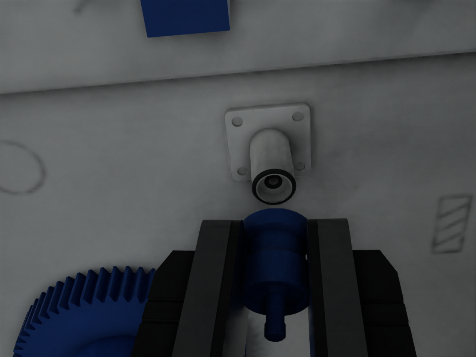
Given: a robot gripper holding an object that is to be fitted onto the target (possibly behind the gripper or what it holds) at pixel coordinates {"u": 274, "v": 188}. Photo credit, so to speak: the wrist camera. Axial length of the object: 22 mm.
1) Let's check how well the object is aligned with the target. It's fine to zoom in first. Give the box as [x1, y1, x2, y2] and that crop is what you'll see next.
[130, 67, 420, 357]
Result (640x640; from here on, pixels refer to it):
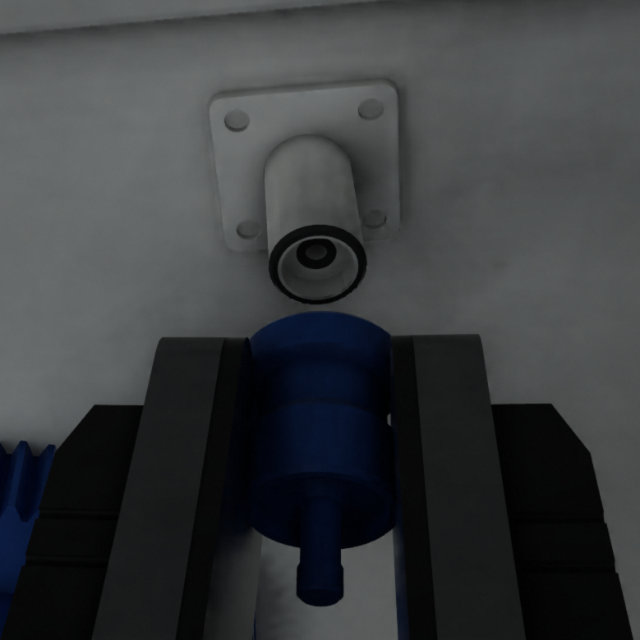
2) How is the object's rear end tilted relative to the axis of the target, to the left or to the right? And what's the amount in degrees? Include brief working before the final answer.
Leading end at [322, 358]
20 mm back along its center line: [320, 577]
If it were straight, that would be at [341, 544]
The difference has a component of 25.3 px to the left
At about 13.85 px/mm, that's 25.3 / 13.85 = 1.8 mm
Its rear end leans asin(1.8 / 20) = 5° that way, so its leading end points to the right
Answer: left, 5°
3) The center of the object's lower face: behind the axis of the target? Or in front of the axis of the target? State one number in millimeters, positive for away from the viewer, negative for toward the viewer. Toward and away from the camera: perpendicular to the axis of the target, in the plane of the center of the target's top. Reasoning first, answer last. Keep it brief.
Leading end at [322, 358], target at [318, 268]
Gap along the axis ≈ 5.1 mm
Pushed straight on, it lands at [318, 320]
Its miss has a component of 51.6 px away from the viewer
Scale that way ≈ 9.06 px/mm
Offset = 51.6 / 9.06 = 5.7 mm
Answer: +5.7
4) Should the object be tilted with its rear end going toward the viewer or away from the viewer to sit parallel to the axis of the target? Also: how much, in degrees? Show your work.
If it were straight, the object would be seen about 41° from end-on
It's seen about 53° from end-on
Its rear end leans 53 - 41 = 12° away from the viewer, so its leading end points toward the viewer
Answer: toward, 12°
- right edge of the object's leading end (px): [404, 356]
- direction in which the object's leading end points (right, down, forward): [0.06, -0.74, 0.67]
